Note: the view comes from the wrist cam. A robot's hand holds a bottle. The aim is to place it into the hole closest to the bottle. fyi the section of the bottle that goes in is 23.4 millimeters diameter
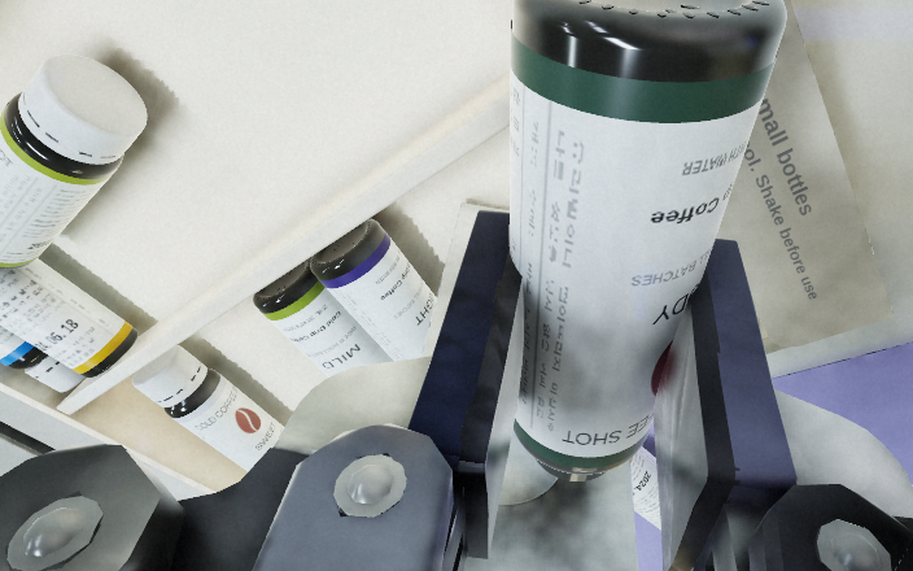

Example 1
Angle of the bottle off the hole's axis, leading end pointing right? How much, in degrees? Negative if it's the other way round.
7

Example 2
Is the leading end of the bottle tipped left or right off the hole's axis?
Right

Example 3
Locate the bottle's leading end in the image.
(574, 441)

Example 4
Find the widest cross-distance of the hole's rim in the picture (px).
128

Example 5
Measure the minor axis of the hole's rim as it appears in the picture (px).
109

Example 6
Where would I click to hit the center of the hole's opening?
(503, 444)

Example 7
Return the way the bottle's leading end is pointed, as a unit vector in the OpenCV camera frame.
[-0.05, 0.68, 0.73]

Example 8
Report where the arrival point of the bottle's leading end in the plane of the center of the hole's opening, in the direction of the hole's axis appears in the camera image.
(566, 461)

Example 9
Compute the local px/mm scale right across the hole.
5.3

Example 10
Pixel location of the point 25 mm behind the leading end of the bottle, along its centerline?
(590, 345)
